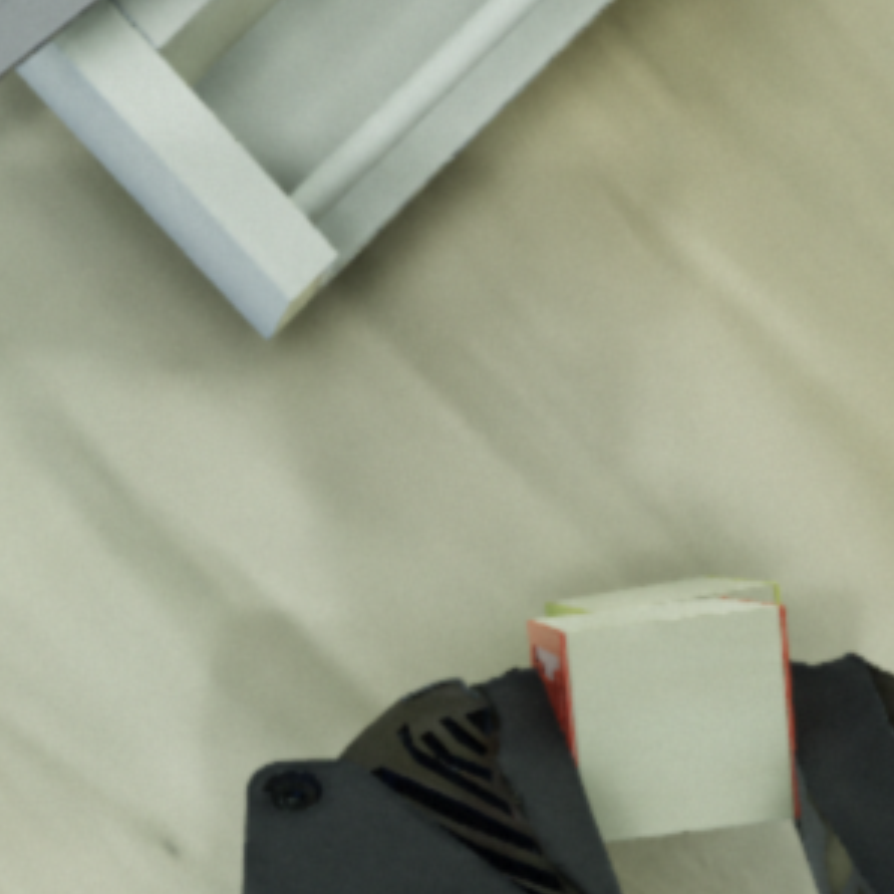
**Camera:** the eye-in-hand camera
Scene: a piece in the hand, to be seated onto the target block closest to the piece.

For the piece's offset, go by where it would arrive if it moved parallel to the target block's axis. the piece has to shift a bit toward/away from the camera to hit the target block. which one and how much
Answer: away, 10.4 mm

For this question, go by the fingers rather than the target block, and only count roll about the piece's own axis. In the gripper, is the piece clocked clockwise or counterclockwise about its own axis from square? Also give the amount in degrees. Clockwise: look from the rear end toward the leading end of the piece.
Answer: Counterclockwise, 6 deg

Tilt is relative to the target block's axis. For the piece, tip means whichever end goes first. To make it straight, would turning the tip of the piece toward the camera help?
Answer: Yes

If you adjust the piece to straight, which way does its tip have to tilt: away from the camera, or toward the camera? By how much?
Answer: Toward the camera, 6 degrees
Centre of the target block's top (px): [697, 689]
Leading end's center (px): [632, 702]
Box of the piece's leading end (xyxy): [526, 596, 736, 806]
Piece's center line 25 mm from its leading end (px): [674, 722]
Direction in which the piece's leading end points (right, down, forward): [-0.05, -0.14, 0.99]
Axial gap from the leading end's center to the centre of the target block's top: 2.8 mm
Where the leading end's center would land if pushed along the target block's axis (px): [626, 699]
